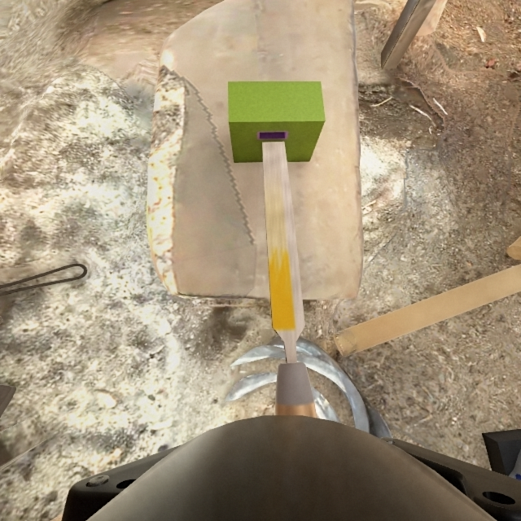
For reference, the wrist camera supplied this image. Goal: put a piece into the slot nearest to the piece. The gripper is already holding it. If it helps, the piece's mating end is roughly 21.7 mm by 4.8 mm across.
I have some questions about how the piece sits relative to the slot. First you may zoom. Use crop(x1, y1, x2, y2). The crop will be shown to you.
crop(220, 100, 350, 230)
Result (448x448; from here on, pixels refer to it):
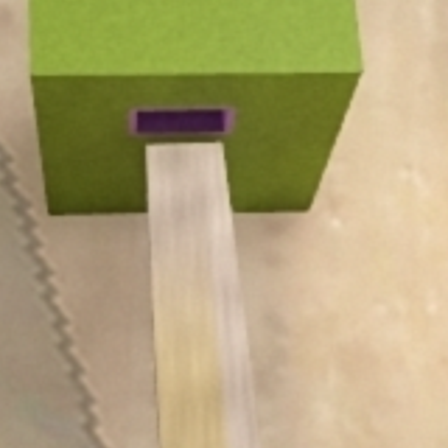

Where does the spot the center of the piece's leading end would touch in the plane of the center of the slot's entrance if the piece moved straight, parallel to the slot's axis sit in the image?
(181, 114)

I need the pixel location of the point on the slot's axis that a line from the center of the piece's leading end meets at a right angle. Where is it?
(183, 156)

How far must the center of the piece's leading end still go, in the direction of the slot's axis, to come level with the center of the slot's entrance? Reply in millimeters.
11.3 mm

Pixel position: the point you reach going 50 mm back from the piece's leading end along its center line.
(195, 296)

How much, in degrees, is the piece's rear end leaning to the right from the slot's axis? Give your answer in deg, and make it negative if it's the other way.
+0.9

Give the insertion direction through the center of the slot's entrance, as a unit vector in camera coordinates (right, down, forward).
[-0.04, -0.98, 0.21]

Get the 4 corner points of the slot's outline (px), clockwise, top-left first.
(136, 110), (228, 109), (224, 132), (135, 133)

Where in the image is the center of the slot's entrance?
(181, 121)

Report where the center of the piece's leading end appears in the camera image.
(183, 150)

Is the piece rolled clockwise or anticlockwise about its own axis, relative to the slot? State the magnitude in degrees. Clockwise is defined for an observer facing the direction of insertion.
anticlockwise, 1.8°

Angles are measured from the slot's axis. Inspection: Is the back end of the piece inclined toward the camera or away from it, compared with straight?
The back end is inclined 9.8° toward the camera.

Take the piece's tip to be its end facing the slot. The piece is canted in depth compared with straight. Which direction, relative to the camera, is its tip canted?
Away from the camera

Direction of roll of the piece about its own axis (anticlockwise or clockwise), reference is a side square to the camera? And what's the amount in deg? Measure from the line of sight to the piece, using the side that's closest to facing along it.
clockwise, 6.5°

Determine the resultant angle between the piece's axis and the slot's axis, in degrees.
9.8°
